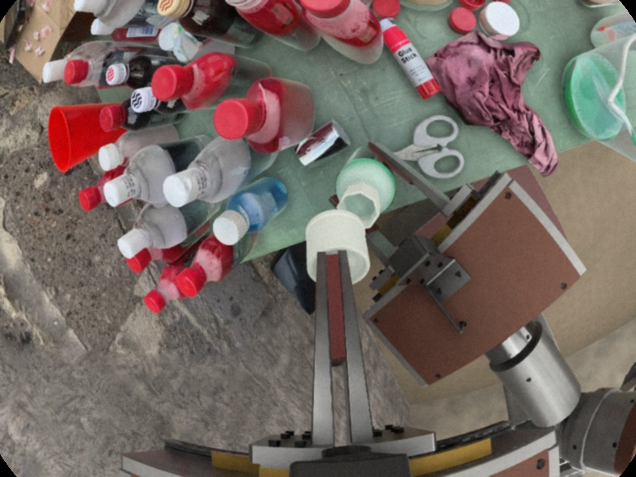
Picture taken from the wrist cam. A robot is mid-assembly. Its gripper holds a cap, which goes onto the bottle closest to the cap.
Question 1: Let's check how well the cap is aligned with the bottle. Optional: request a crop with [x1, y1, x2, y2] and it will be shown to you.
[290, 170, 400, 280]
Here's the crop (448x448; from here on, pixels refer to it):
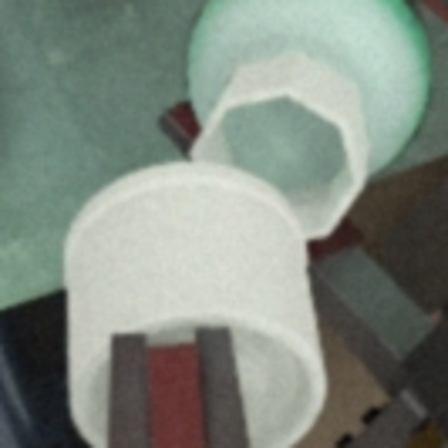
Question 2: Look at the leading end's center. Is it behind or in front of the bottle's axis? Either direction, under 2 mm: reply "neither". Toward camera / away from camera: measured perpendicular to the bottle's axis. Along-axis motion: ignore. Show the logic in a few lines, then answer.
Leading end at (184, 251), bottle at (276, 169)
Gap along the axis ≈ 22.5 mm
Pushed straight on, it lands at (214, 183)
Its miss has a component of 35.8 px away from the viewer
Scale that way ≈ 6.18 px/mm
Offset = 35.8 / 6.18 = 5.8 mm
Answer: behind
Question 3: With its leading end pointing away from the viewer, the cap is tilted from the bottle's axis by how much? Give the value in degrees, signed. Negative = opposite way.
-10
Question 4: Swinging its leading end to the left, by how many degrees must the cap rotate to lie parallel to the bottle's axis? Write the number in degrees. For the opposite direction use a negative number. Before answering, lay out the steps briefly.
Leading end at (184, 251)
10 mm back along its center line: (189, 305)
If it were straight, that would be at (167, 288)
The difference has a component of 26.6 px to the right
At about 8.15 px/mm, that's 26.6 / 8.15 = 3.3 mm
Its rear end leans asin(3.3 / 10) = 19° that way, so its leading end points to the left
Answer: -19
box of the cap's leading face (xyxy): [64, 155, 302, 334]
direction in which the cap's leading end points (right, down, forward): [-0.02, -0.69, 0.73]
